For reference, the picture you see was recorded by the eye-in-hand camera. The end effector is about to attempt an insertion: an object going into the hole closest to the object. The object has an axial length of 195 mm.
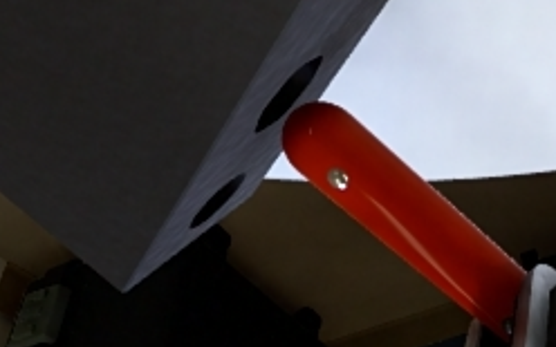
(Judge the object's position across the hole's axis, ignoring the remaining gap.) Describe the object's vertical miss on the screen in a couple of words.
Too far down

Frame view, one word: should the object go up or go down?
up
